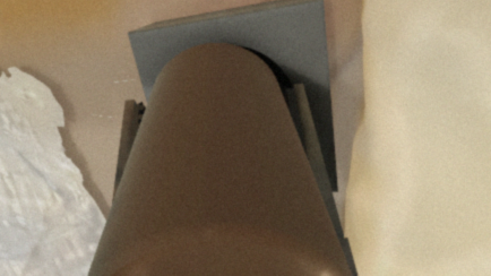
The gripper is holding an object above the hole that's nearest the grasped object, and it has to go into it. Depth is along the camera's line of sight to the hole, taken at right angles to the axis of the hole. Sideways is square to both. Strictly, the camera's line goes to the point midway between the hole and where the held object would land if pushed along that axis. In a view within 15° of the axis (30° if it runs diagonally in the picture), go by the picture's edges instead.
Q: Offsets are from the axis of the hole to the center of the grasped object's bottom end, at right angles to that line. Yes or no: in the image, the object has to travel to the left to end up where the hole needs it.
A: No

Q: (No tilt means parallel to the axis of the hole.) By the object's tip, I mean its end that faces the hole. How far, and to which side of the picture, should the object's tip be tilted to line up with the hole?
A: 13° to the right

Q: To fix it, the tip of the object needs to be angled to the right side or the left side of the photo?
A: It needs to be angled to the right side.
